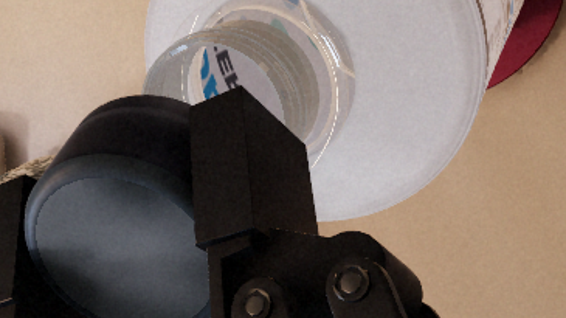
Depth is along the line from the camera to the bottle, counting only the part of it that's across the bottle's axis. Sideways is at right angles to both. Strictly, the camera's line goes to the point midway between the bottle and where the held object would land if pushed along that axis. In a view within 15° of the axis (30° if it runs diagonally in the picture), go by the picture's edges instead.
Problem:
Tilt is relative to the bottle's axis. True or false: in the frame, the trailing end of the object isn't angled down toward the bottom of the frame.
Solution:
False

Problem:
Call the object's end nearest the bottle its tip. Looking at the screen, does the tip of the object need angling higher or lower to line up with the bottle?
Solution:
Lower

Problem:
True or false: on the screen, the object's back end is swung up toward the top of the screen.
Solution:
False

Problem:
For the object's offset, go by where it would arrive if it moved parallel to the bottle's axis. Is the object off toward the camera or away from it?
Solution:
away

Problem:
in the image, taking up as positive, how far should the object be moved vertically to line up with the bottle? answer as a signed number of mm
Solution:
+3.5 mm
